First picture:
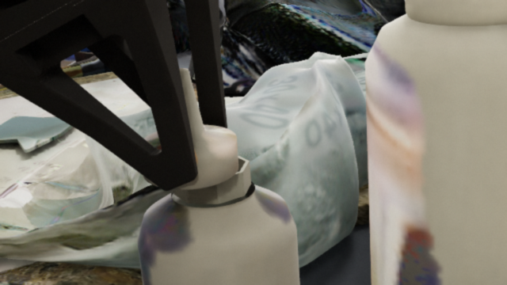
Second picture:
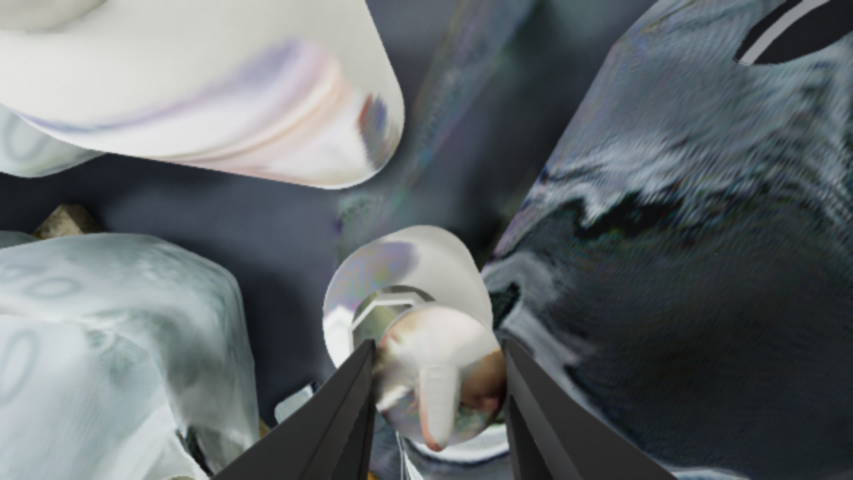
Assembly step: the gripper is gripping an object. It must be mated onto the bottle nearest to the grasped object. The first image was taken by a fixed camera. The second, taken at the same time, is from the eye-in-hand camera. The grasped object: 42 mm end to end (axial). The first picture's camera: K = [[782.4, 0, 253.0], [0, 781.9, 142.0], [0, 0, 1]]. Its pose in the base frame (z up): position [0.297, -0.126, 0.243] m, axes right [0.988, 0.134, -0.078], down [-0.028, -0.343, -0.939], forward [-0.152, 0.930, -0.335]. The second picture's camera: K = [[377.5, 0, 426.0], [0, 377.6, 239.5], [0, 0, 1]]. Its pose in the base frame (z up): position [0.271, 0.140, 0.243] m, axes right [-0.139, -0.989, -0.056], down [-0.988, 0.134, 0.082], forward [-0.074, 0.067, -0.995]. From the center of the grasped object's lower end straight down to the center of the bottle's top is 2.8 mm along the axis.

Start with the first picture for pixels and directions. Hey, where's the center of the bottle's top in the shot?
(210, 165)
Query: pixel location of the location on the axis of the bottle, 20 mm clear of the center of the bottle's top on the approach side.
(205, 118)
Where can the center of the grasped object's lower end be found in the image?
(191, 171)
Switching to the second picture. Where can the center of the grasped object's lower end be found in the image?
(438, 361)
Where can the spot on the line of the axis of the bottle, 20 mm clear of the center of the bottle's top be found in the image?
(385, 375)
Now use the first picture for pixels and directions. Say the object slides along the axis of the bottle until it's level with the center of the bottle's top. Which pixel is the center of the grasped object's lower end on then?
(191, 178)
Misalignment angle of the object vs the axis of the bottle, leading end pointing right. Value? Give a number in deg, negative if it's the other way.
-1
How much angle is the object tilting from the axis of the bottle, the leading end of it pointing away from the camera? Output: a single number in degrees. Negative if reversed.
1
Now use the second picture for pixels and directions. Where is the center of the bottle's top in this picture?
(395, 347)
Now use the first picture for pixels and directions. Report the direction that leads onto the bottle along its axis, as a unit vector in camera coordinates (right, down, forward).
[0.08, 0.94, 0.33]
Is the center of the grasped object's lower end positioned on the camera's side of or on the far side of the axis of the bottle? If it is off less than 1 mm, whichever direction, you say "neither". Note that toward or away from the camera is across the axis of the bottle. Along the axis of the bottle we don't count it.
camera's side
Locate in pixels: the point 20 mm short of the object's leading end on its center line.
(186, 123)
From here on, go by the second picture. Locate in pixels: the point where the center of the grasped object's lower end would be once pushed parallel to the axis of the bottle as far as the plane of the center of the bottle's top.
(439, 357)
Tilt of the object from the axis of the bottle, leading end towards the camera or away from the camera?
away
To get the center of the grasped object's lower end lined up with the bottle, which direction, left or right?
left
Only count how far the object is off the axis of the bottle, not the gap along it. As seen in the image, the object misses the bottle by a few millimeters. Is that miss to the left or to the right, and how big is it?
To the right, 14 mm
